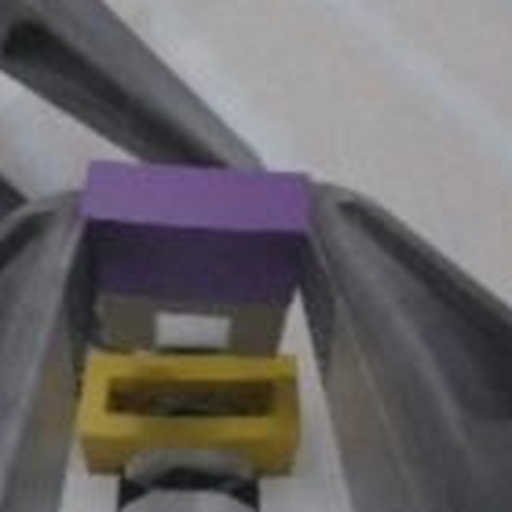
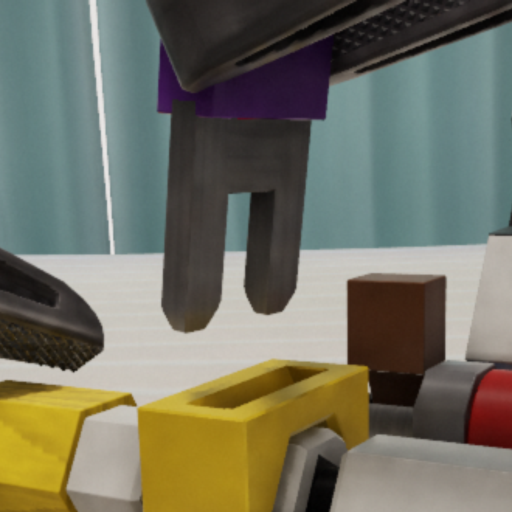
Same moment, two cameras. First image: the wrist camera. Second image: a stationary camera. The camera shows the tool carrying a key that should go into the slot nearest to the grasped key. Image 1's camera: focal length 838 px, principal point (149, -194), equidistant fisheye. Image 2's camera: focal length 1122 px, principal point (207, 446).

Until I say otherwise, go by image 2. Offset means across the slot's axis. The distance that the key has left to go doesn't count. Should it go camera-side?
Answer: Yes.

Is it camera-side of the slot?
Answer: No.

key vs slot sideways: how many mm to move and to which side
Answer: 3.6 mm, right

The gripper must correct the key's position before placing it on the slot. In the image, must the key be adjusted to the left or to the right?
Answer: To the right

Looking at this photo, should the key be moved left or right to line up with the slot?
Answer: It should be moved right.

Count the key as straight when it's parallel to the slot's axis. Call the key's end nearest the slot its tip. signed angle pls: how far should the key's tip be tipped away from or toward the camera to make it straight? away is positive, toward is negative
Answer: -3°

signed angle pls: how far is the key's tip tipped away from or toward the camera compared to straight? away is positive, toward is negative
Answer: +3°

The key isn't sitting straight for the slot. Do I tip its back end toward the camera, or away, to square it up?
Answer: Away

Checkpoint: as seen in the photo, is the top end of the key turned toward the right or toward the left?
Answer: right

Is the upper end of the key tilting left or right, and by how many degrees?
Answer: Right, 6 degrees
